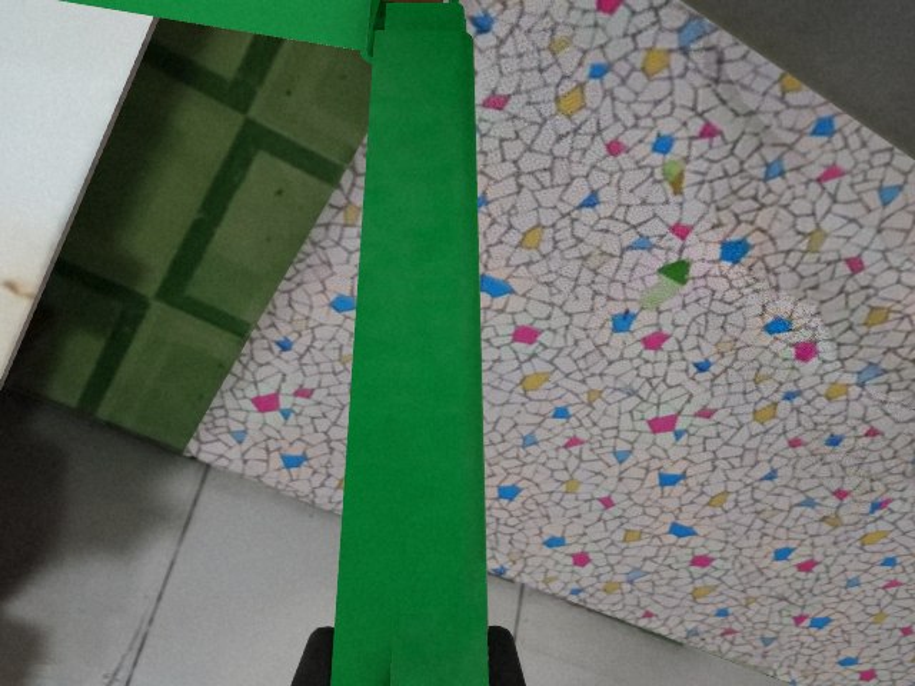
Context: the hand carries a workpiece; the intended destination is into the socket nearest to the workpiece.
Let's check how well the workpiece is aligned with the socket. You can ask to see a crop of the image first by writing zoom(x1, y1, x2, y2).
zoom(290, 0, 570, 280)
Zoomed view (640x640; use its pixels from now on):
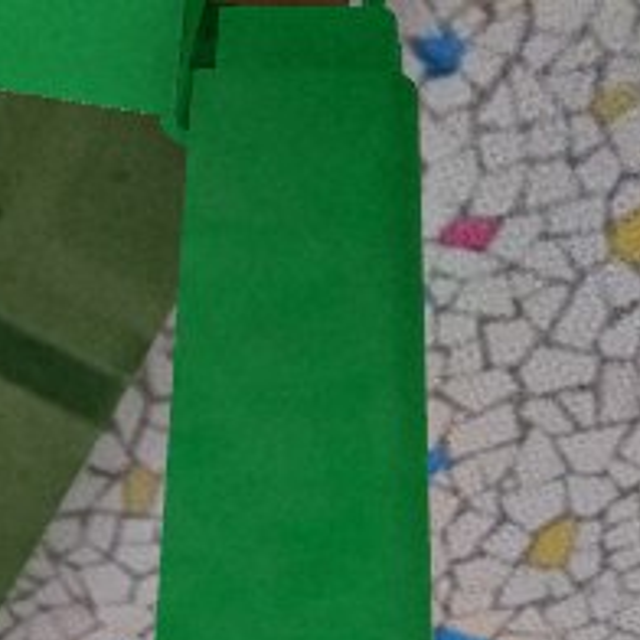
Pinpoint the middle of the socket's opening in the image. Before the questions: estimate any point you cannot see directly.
(270, 61)
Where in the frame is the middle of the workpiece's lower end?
(310, 79)
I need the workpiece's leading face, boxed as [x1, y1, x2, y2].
[219, 5, 398, 150]
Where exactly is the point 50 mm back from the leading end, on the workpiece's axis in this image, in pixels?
(302, 488)
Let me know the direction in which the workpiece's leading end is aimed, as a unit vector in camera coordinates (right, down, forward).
[-0.01, -0.81, 0.58]
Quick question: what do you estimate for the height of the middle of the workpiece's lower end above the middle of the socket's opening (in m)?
0.0031 m
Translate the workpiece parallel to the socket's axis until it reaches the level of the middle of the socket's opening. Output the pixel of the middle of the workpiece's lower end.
(312, 66)
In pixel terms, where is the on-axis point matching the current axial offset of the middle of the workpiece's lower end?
(267, 75)
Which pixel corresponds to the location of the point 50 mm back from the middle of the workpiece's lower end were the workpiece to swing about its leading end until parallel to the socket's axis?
(263, 360)
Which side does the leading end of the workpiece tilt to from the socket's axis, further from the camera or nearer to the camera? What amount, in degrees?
Nearer, 13.1°
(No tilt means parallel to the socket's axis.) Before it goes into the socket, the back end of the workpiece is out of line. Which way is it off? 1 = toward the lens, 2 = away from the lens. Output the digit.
2
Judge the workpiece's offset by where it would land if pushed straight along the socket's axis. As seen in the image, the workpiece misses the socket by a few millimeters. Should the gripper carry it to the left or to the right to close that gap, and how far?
To the left, 3.9 mm
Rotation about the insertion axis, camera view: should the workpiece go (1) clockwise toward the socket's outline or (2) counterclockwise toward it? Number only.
1
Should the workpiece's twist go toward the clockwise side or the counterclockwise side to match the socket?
clockwise
